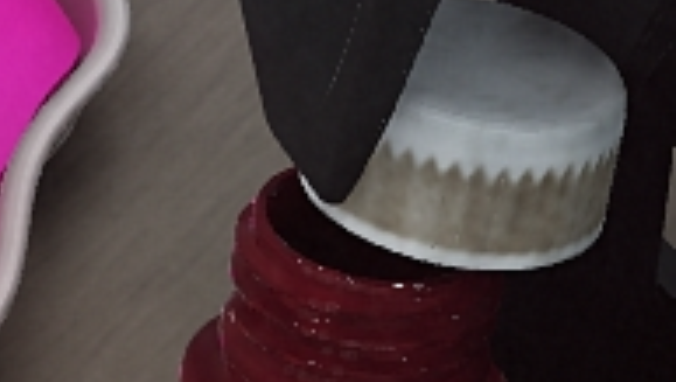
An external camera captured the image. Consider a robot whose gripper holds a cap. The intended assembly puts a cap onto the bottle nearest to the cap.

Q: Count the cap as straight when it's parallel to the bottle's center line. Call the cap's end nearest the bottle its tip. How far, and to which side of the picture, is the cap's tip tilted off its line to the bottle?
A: 2° to the left
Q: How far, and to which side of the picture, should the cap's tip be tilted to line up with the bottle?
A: 2° to the right
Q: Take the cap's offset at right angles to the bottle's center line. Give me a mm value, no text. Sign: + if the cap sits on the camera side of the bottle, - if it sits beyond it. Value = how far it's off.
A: -2
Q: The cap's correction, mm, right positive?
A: -7 mm
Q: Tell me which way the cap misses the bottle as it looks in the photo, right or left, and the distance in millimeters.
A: Right, 7 millimeters
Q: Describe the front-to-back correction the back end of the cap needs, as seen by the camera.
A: Leaning toward the camera
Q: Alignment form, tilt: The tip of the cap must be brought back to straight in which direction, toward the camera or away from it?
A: The tip must be brought back 3° away from the camera.
